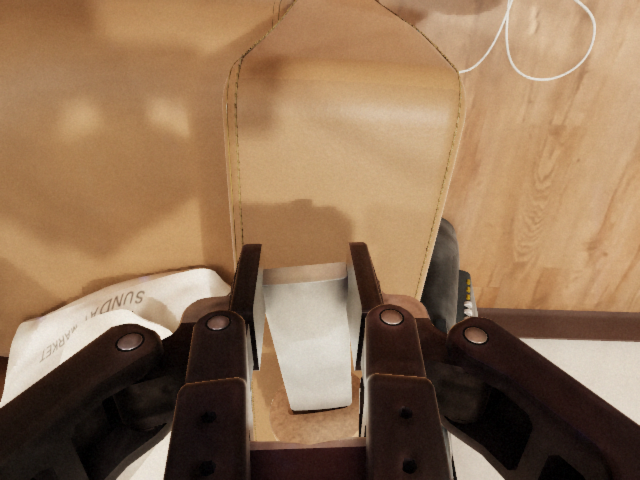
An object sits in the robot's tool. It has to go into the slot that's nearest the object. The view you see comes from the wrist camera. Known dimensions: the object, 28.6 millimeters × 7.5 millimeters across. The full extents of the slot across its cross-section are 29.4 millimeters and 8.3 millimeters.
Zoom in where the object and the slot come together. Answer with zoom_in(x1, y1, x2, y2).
zoom_in(110, 170, 380, 440)
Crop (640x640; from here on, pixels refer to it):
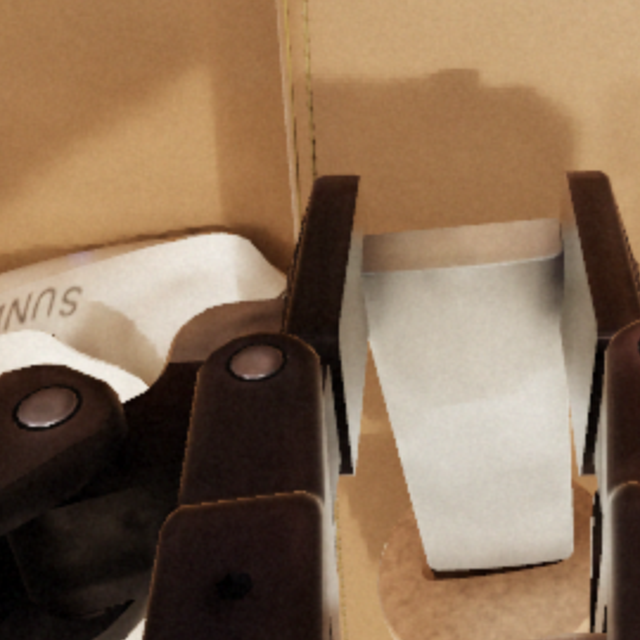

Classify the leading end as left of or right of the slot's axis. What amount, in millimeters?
1.7 mm right

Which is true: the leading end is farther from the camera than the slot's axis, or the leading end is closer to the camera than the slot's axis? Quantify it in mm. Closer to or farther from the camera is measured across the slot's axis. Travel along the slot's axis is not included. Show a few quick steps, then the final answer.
Leading end at (500, 549), slot at (493, 556)
Gap along the axis ≈ 4.8 mm
Pushed straight in, it lands at (505, 564)
Its miss has a component of 11.6 px closer to the camera
Scale that way ≈ 4.27 px/mm
Offset = 11.6 / 4.27 = 2.7 mm
=> 2.7 mm closer

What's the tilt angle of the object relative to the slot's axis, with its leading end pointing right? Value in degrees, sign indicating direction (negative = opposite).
-4

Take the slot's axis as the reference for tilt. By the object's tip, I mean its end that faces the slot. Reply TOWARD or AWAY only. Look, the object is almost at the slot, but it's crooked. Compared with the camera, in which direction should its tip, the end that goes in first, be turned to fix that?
TOWARD

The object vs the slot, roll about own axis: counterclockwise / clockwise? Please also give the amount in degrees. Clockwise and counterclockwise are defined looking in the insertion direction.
1° counterclockwise

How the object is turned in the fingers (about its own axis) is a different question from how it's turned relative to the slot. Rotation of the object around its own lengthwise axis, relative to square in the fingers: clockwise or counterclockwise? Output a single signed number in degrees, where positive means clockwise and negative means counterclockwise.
-1
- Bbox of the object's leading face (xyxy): [428, 525, 573, 571]
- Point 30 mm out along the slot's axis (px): (461, 456)
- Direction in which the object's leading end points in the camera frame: [0.07, 0.72, 0.69]
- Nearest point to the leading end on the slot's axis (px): (488, 541)
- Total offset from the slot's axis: 3.2 mm
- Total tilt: 13°
